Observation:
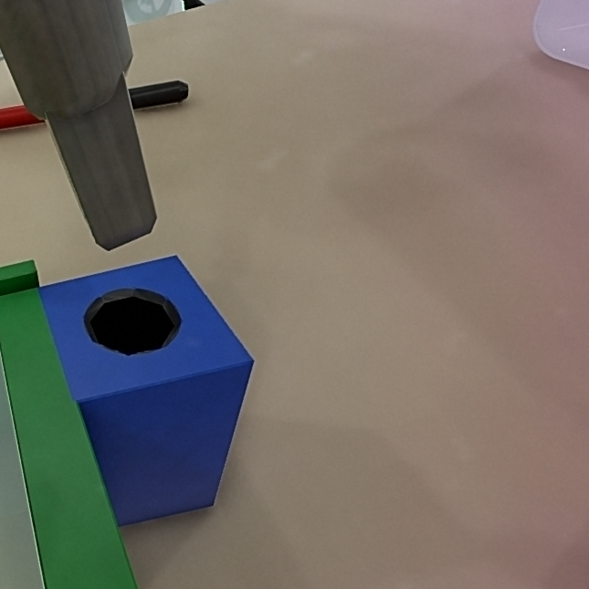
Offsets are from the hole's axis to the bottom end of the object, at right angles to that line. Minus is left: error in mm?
-1.3 mm

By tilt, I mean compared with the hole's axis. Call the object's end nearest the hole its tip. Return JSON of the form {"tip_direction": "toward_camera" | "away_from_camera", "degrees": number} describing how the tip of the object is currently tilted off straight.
{"tip_direction": "away_from_camera", "degrees": 10}

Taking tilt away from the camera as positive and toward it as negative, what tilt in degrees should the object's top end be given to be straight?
+10°

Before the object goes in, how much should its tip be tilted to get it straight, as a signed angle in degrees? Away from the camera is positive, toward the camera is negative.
-10°

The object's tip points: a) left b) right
b

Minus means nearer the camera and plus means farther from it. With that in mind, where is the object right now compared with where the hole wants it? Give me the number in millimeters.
-4.8 mm

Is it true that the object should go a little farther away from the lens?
Yes

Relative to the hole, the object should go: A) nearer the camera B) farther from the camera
B
